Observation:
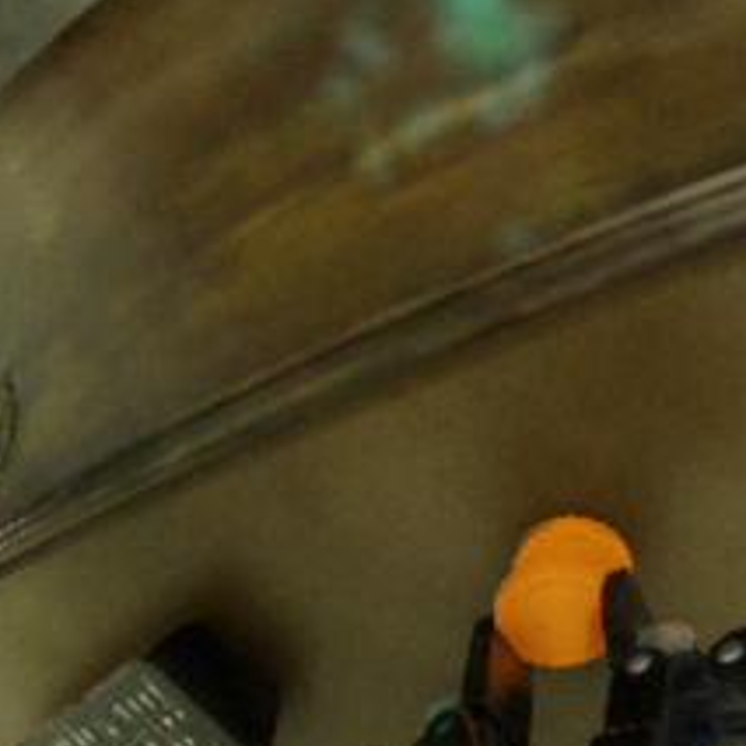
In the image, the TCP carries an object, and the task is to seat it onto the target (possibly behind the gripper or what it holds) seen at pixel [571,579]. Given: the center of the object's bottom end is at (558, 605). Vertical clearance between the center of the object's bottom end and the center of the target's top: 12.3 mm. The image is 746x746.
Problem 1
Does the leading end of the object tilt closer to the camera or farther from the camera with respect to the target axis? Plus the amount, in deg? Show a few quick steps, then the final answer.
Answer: If it were straight, the object would be seen about 38° from end-on
It's seen about 42° from end-on
Its rear end leans 42 - 38 = 4° farther from the camera, so its leading end points closer to the camera
Final answer: closer, 4 degrees

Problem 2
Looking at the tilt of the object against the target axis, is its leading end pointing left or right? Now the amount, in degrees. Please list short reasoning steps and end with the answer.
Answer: Leading end at (558, 605)
10 mm back along its center line: (559, 633)
If it were straight, that would be at (554, 630)
The difference has a component of 5.8 px right
At about 4.12 px/mm, that's 5.8 / 4.12 = 1.4 mm
Its rear end leans asin(1.4 / 10) = 8° that way, so its leading end points left
Final answer: left, 8 degrees
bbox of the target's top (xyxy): [512, 529, 631, 625]
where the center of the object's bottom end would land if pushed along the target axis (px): (562, 577)
